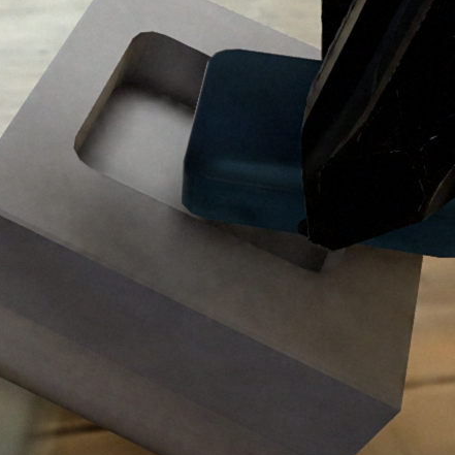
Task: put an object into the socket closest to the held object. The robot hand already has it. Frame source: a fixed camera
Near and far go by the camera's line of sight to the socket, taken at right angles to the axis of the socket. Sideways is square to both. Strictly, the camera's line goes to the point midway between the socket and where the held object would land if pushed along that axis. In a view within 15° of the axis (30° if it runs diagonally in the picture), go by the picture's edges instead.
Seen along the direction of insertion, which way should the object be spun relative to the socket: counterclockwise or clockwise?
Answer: It should be spun clockwise.
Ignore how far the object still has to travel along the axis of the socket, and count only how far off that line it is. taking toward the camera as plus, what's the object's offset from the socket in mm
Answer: +2.2 mm
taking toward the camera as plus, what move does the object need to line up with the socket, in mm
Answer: -2.2 mm
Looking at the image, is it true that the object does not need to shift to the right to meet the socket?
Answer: Yes
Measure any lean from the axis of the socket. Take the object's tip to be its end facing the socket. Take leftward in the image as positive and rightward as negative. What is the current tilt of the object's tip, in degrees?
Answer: -16°
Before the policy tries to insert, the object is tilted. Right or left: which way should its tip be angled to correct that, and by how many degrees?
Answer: Left, 16 degrees
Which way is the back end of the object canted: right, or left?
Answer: It's canted left.
